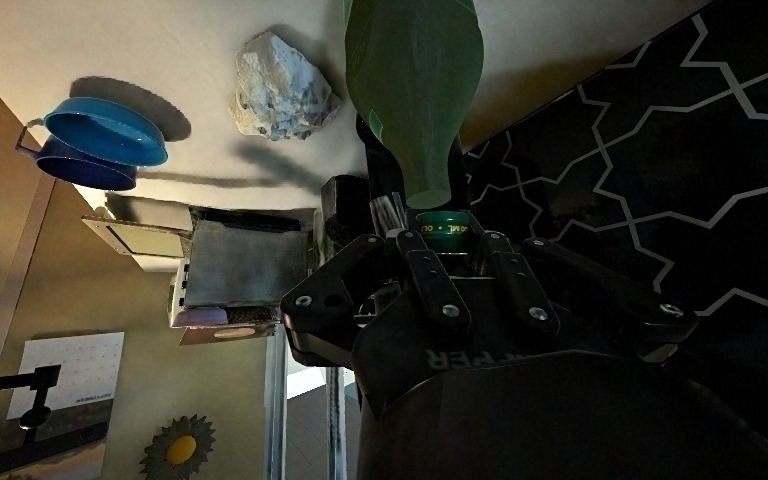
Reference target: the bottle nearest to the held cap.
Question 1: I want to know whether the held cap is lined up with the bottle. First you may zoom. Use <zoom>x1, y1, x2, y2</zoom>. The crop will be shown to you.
<zoom>370, 160, 490, 280</zoom>
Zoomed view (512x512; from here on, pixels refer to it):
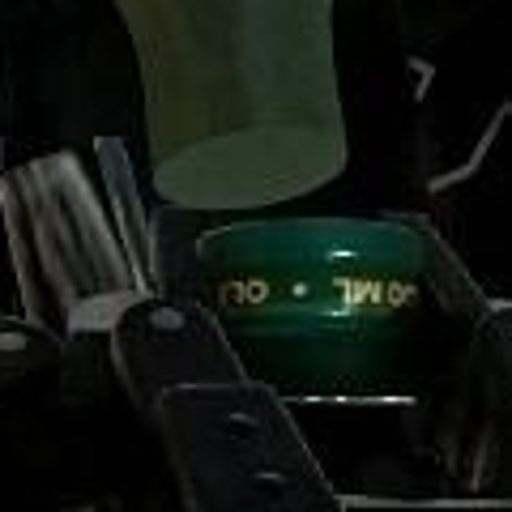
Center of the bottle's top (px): [249, 172]
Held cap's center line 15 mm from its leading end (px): [305, 343]
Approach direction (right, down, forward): [-0.07, -0.96, 0.27]
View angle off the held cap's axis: 80°
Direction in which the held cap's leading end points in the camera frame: [0.02, -1.00, 0.07]
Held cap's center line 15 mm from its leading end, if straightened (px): [320, 339]
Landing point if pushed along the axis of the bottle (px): [300, 203]
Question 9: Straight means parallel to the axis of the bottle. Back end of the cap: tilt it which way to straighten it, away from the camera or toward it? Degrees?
Toward the camera, 10°
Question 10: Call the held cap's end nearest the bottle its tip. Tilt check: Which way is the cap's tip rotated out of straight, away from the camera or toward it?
The tip is rotated 10° toward the camera.
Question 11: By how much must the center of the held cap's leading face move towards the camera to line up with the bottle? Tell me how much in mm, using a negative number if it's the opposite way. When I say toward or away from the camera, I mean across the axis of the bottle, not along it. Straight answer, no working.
+14.1
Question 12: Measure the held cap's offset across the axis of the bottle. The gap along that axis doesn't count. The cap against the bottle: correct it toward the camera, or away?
toward the camera
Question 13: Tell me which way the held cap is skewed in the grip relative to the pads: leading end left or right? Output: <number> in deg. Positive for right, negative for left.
0
